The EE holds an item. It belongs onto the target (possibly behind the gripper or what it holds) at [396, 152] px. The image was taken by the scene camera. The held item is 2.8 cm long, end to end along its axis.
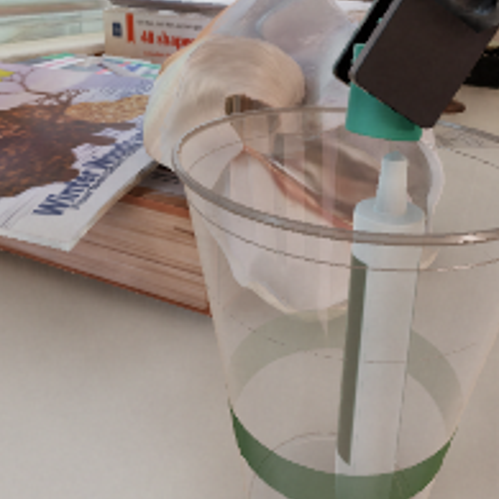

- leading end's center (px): (382, 135)
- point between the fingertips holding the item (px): (375, 99)
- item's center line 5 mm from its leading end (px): (385, 115)
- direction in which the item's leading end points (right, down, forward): [-0.14, 0.98, 0.13]
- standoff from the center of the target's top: 0.005 m
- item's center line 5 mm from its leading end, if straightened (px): (384, 115)
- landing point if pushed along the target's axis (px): (380, 153)

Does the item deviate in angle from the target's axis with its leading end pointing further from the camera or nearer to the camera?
nearer
